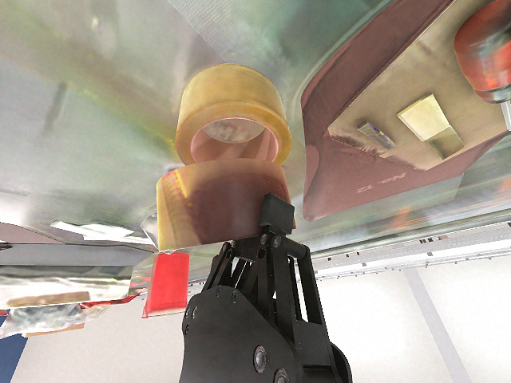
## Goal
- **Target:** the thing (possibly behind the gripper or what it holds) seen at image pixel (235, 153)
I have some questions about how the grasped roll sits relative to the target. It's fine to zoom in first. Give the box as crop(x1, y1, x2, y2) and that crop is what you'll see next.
crop(30, 10, 320, 300)
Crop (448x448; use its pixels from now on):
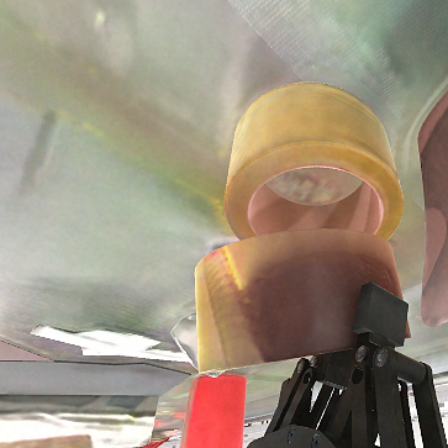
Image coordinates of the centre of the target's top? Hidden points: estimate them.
(317, 221)
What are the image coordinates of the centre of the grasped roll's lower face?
(300, 269)
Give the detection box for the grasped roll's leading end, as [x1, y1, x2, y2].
[194, 228, 391, 292]
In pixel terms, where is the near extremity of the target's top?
(317, 141)
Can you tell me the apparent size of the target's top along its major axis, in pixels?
179 px
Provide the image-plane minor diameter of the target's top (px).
125 px
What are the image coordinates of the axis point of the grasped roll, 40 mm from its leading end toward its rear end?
(310, 344)
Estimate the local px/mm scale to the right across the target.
1.6
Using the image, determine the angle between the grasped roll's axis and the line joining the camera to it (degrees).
73 degrees
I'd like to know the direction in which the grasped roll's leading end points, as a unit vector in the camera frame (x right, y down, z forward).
[-0.16, -0.96, 0.23]
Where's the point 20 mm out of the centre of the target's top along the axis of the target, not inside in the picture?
(319, 248)
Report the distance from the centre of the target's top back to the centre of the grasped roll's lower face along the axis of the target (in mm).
37.0 mm
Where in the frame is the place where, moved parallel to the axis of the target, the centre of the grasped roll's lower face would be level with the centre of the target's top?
(299, 216)
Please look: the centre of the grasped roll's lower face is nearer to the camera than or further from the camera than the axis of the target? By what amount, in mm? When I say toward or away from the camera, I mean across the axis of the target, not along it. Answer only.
Nearer, 4.6 mm
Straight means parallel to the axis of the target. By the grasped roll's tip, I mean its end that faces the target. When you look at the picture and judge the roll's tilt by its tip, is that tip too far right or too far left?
The tip is too far left.
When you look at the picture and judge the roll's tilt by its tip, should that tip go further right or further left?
The tip should go further right.
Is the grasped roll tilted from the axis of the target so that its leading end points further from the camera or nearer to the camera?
Nearer
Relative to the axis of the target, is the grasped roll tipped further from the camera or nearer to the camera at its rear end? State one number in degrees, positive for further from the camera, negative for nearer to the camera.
15
